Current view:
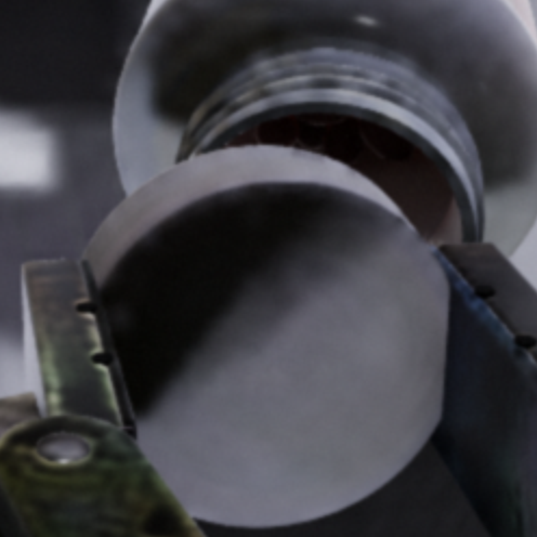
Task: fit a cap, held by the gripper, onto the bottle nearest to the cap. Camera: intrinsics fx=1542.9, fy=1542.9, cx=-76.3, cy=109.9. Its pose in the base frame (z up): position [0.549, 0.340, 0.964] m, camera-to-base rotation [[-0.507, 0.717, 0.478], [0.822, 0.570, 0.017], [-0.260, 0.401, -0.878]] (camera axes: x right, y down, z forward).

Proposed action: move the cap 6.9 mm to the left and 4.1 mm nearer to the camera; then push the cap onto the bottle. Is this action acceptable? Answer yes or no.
No. That move goes the wrong way. Tilt the cap's back end 16° to the left and 8° further from the camera, pivoting on its leading end. Move the cap 6.9 mm to the right and 4.1 mm nearer to the camera. Then slide it straight on.

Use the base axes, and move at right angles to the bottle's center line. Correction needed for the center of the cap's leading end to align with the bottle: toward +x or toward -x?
-x

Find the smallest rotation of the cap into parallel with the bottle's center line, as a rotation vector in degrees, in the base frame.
[10, 15, 0]

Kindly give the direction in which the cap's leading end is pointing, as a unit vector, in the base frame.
[0.26, -0.17, -0.95]
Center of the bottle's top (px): [320, 236]
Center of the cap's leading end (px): [248, 317]
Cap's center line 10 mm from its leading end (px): [269, 358]
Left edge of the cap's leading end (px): [66, 313]
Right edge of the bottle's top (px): [479, 255]
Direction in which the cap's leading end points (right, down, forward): [-0.02, -0.29, 0.96]
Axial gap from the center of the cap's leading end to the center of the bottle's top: 13.3 mm
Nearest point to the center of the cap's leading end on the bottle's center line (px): [316, 294]
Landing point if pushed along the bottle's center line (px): [256, 259]
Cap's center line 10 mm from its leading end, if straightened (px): [241, 367]
